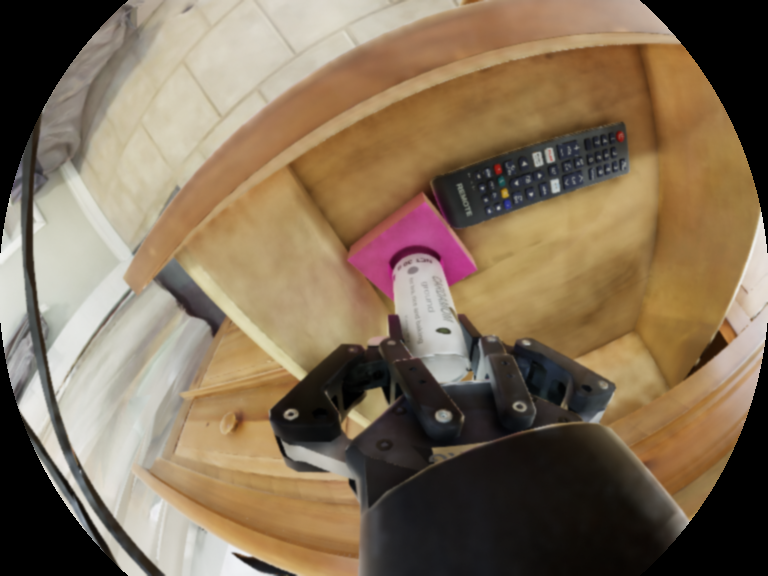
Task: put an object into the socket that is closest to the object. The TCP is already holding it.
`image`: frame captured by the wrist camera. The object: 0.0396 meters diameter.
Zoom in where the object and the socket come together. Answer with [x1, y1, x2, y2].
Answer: [320, 200, 510, 390]
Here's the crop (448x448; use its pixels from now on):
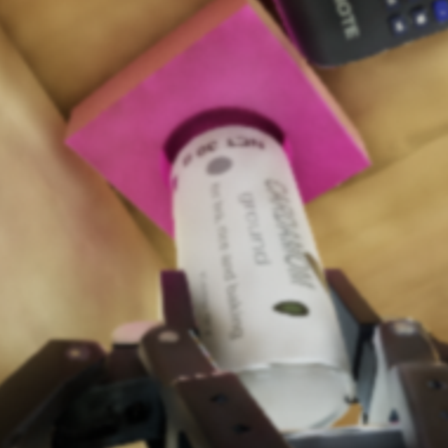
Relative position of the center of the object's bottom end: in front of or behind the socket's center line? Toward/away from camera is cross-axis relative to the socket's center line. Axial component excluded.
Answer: Behind
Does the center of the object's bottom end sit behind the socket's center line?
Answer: Yes
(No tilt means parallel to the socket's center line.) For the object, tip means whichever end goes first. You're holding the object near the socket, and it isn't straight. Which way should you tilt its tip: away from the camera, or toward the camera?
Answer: away
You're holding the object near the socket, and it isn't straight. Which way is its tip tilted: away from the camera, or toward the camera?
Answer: toward
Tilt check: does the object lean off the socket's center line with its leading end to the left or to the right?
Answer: Left
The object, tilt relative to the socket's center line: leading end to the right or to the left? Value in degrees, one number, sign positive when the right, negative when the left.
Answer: -3.3
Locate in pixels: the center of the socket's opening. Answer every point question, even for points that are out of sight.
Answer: (226,163)
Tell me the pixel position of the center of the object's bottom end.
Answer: (229,173)
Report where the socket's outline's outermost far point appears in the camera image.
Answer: (231,214)
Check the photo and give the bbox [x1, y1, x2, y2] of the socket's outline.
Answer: [159, 106, 291, 214]
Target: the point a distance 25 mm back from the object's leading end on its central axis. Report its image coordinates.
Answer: (240,224)
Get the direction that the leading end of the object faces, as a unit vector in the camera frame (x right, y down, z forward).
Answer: [-0.03, -0.65, 0.76]
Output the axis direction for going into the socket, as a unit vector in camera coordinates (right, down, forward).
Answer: [0.03, -0.64, 0.77]
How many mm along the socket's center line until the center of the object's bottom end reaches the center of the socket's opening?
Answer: 3 mm
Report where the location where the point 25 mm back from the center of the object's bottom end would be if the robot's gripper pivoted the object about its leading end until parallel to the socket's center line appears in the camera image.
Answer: (235,223)
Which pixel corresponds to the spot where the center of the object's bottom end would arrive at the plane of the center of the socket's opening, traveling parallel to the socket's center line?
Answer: (229,168)
